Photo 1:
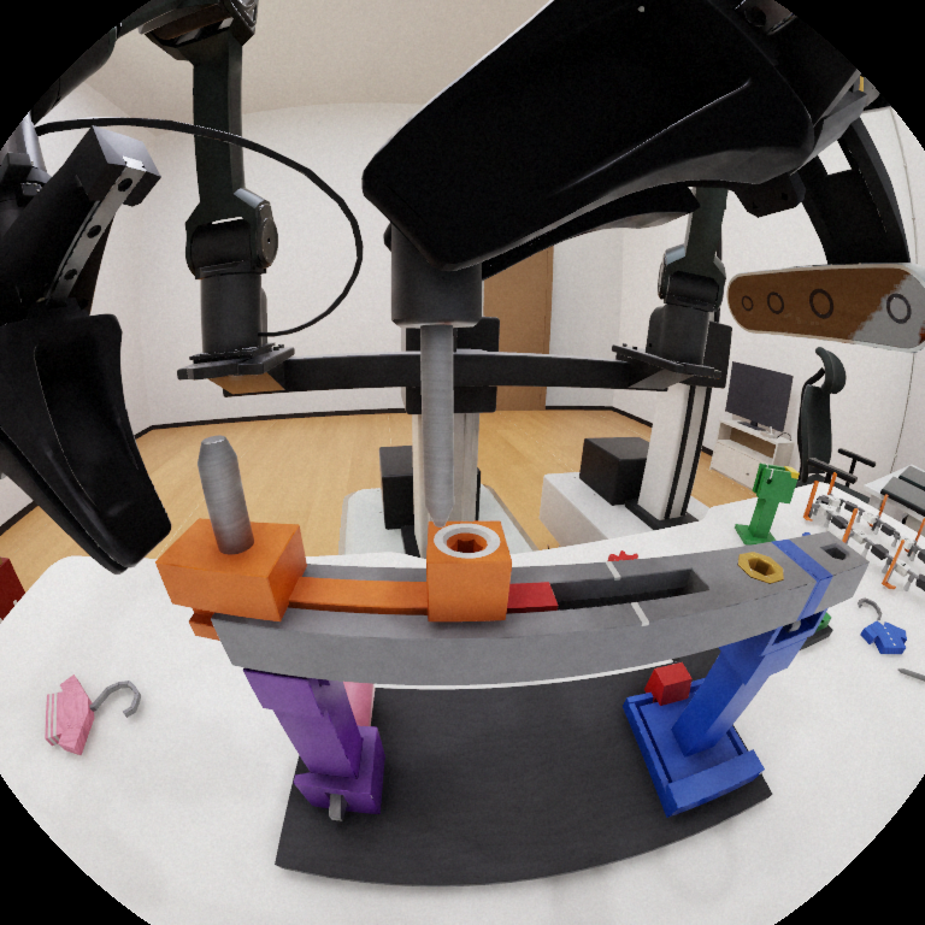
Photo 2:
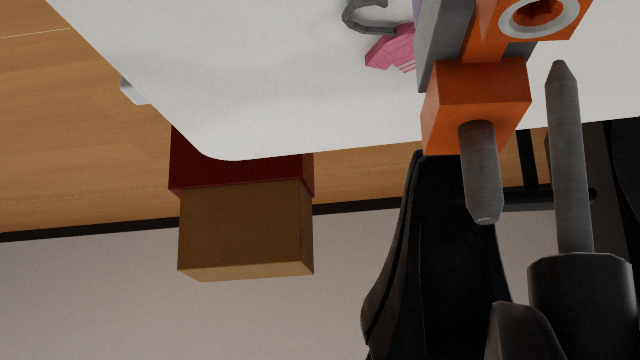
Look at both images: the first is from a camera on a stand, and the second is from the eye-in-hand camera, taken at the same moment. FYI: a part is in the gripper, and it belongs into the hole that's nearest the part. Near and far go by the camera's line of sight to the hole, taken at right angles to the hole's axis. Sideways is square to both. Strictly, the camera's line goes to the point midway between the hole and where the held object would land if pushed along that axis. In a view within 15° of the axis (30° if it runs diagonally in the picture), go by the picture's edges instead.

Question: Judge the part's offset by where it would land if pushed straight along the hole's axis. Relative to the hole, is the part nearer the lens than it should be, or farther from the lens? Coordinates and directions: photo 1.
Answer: Nearer
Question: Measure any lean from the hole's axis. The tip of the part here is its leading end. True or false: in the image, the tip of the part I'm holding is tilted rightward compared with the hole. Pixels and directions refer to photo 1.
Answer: True
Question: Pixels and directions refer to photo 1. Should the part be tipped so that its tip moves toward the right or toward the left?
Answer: Its tip should move toward the left.
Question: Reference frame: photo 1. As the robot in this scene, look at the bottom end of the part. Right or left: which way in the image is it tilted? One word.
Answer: right
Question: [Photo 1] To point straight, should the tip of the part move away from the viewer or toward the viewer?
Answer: away
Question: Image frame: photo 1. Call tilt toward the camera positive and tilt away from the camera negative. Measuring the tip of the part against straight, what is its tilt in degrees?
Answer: +4°
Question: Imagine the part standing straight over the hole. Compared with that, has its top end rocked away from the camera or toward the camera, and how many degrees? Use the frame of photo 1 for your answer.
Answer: Away from the camera, 4 degrees.
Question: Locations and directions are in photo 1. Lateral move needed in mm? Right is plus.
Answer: 6 mm
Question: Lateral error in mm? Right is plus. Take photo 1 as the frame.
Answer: -6 mm
